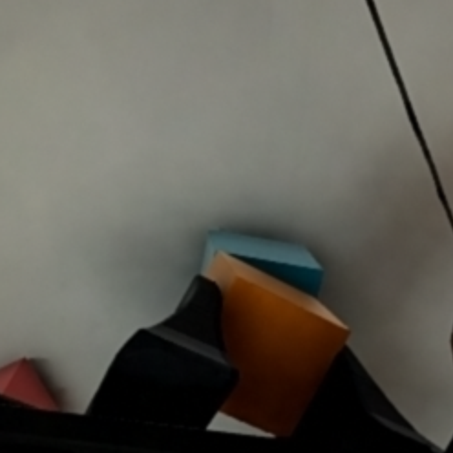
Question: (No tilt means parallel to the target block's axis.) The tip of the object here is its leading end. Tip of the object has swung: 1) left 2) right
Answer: 1
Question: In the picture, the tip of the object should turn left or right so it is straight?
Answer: right
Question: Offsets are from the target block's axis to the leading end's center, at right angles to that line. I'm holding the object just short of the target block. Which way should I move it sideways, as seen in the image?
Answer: Right.
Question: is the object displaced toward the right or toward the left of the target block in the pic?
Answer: toward the left
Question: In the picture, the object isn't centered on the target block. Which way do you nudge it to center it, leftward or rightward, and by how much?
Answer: Rightward, 6.9 mm
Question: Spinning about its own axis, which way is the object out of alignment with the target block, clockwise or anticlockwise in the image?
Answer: It's out clockwise.
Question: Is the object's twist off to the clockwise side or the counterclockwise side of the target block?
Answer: clockwise
